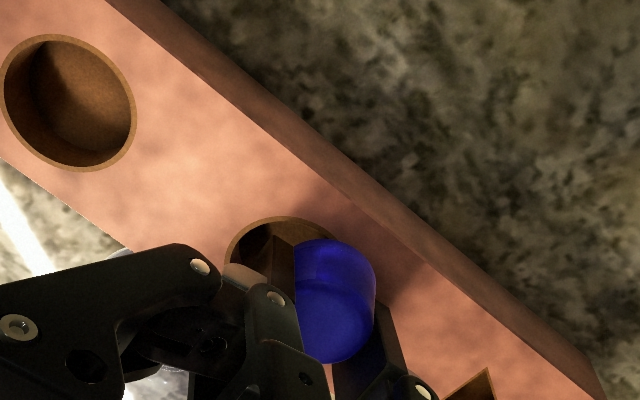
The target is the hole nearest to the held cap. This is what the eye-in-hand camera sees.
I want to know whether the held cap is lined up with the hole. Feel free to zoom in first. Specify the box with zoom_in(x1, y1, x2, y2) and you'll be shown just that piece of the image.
zoom_in(210, 80, 510, 380)
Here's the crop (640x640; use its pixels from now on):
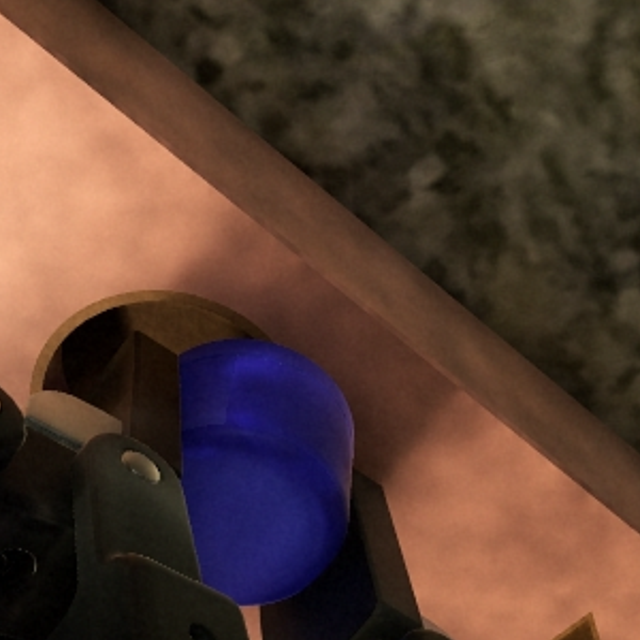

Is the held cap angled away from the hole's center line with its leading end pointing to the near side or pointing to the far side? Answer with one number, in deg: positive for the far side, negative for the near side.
-1

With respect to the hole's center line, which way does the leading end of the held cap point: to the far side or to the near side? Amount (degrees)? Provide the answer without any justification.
1° to the near side
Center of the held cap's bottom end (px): [245, 430]
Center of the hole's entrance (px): [165, 412]
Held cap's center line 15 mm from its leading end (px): [235, 495]
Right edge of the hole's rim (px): [288, 438]
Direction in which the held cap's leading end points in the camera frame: [0.10, -0.45, 0.89]
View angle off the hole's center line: 35°

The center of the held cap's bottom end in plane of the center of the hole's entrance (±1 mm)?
Yes
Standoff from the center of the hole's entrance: 0.6 mm
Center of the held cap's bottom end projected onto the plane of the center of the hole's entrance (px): [246, 427]
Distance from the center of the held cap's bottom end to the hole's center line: 11.8 mm
